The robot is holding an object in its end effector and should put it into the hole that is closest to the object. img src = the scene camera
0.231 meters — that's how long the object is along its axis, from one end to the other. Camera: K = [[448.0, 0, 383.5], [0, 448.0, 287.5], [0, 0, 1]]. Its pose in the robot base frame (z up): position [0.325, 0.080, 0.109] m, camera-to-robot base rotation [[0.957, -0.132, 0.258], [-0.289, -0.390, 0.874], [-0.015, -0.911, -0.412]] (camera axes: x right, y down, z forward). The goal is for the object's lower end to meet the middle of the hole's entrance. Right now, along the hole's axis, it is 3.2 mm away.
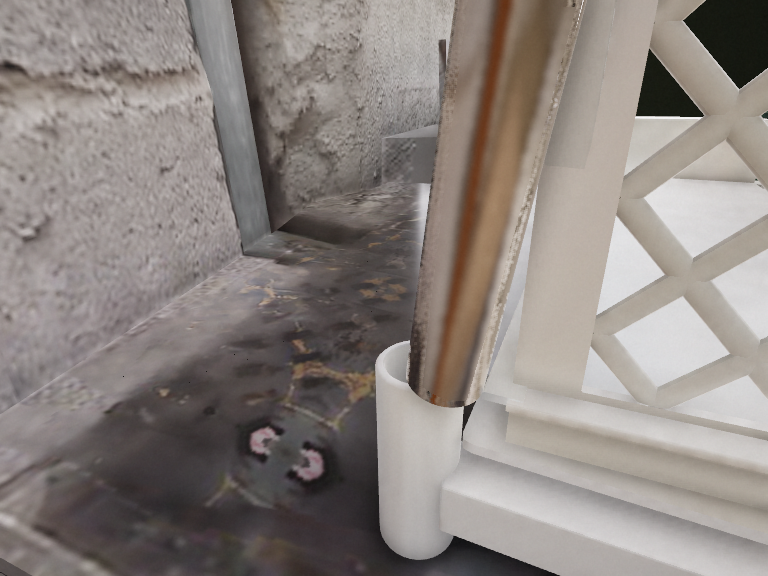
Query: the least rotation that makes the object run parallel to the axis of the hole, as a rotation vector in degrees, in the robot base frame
[-10, -2, 0]
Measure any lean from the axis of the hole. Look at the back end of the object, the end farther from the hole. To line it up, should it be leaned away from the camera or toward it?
Away
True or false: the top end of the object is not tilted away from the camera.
True
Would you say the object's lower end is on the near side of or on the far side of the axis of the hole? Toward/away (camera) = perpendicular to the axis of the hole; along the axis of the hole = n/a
near side
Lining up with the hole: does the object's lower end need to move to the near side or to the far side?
far side
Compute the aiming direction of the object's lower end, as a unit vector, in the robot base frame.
[-0.04, 0.17, -0.99]
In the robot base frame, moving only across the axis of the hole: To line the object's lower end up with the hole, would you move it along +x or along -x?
-x
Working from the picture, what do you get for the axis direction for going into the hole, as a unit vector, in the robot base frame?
[0.00, 0.00, -1.00]
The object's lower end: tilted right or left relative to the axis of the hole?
left
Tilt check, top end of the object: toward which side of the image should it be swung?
Left
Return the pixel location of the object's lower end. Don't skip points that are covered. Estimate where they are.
x=444, y=377
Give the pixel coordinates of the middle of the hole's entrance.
x=420, y=362
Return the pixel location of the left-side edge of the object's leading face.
x=405, y=372
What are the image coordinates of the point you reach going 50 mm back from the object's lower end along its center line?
x=496, y=116
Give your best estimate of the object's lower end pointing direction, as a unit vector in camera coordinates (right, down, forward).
[-0.07, 0.84, 0.54]
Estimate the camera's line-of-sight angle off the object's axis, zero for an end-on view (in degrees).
47 degrees
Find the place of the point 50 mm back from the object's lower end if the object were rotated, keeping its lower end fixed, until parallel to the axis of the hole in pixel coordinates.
x=457, y=108
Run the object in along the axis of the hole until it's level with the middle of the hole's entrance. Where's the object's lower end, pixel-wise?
x=444, y=390
